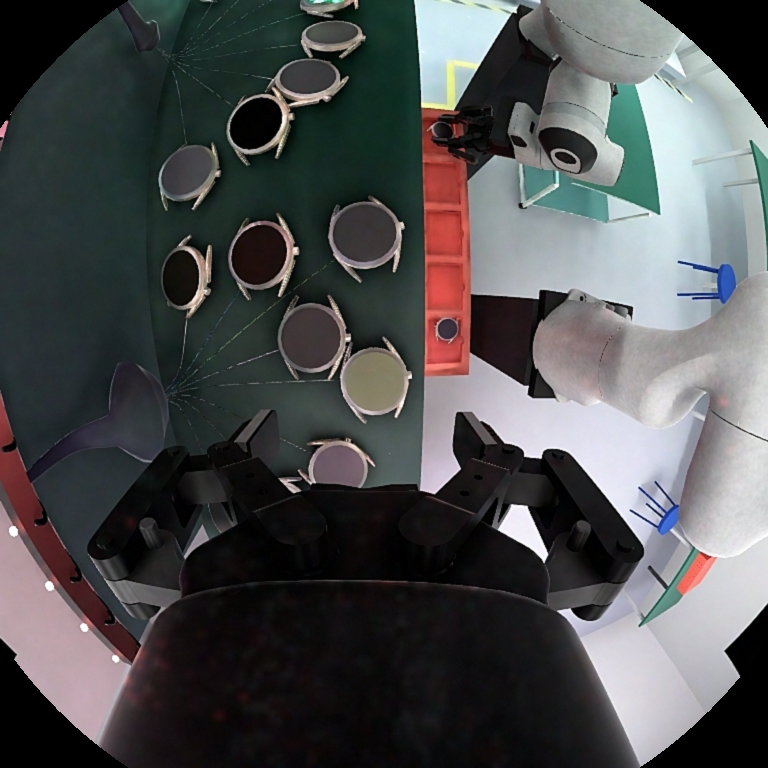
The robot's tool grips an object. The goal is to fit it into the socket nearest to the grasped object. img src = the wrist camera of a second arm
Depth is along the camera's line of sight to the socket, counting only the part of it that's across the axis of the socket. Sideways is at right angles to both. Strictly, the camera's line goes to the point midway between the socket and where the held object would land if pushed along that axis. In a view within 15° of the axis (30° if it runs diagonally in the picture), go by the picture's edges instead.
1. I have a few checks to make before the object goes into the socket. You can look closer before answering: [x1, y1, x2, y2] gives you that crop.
[380, 80, 480, 180]
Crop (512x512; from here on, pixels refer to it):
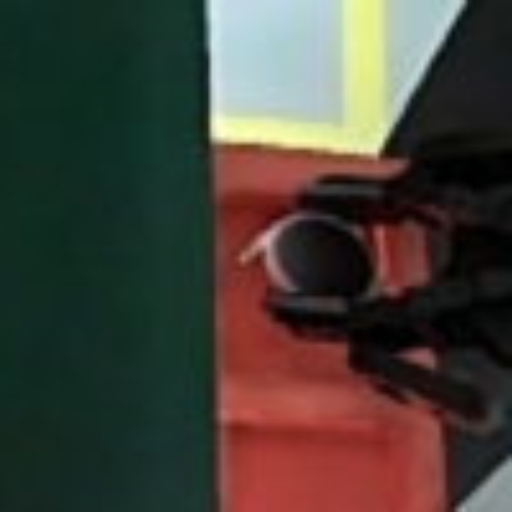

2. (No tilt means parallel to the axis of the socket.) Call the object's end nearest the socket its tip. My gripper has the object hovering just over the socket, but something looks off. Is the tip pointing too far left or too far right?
Too far left.

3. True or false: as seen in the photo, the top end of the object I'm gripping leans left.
False

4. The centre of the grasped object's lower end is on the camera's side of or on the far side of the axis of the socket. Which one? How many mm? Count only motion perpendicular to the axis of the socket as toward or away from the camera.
Unclear from this view: probably between 4 mm to the camera's side and 7 mm to the far side. A closer look or another angle would help.

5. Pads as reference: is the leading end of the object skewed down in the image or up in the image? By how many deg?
Can't tell exactly from this view: somewhere between 24 degrees up and 29 degrees down. I'd look again from closer, or from another side.
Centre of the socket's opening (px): x=300, y=286
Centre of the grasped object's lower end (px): x=314, y=271
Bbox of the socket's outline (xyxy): [191, 187, 408, 393]
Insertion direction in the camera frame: [-0.07, -0.28, 0.96]

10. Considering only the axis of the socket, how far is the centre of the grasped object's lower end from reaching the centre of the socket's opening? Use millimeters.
Can't tell exactly at this size: probably 0 to 66 mm. A closer look would settle it.
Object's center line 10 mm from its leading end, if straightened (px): x=320, y=260
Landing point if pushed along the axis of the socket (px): x=309, y=280
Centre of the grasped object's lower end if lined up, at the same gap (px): x=305, y=277
